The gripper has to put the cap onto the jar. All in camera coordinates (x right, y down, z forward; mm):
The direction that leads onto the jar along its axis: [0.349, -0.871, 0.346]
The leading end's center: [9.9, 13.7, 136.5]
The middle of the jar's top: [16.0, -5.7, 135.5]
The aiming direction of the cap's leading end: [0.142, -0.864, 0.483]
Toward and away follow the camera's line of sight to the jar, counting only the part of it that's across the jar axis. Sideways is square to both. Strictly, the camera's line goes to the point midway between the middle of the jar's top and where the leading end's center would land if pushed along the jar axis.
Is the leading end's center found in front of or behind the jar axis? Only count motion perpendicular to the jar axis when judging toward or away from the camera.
Behind
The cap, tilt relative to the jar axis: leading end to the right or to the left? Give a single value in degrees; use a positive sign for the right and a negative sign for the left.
-12
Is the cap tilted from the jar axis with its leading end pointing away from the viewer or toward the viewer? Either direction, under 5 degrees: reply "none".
Away
